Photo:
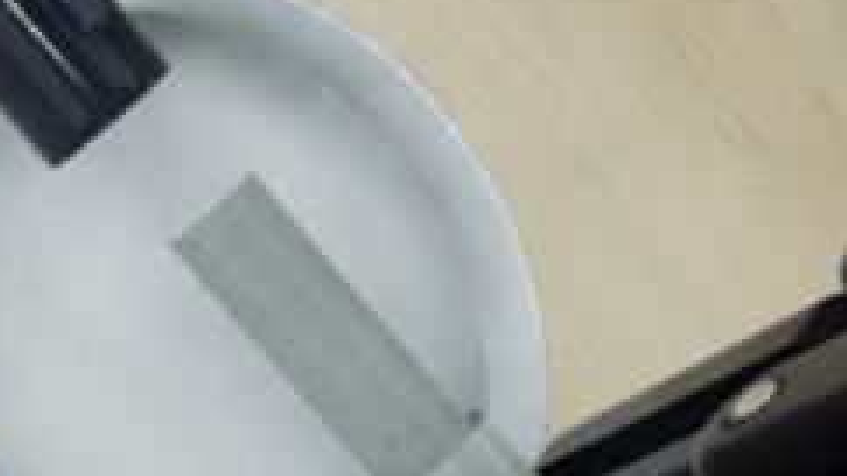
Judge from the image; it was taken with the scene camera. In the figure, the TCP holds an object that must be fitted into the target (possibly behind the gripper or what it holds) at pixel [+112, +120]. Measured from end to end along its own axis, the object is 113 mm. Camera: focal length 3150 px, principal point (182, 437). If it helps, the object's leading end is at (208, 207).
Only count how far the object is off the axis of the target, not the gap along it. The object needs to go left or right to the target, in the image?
Left
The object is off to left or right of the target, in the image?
Right
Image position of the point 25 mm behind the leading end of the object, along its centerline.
(413, 443)
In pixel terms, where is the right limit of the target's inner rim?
(163, 76)
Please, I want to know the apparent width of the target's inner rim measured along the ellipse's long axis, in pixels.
134 px
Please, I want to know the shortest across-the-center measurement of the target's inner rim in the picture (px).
4 px
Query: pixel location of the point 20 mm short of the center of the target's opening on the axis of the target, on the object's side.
(279, 315)
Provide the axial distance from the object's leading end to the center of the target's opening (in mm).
10 mm
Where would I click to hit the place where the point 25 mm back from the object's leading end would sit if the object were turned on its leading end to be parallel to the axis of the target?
(412, 445)
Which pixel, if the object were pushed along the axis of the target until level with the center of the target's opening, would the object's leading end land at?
(124, 109)
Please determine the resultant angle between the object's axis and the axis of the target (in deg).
0°
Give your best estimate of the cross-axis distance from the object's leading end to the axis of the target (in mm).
3 mm
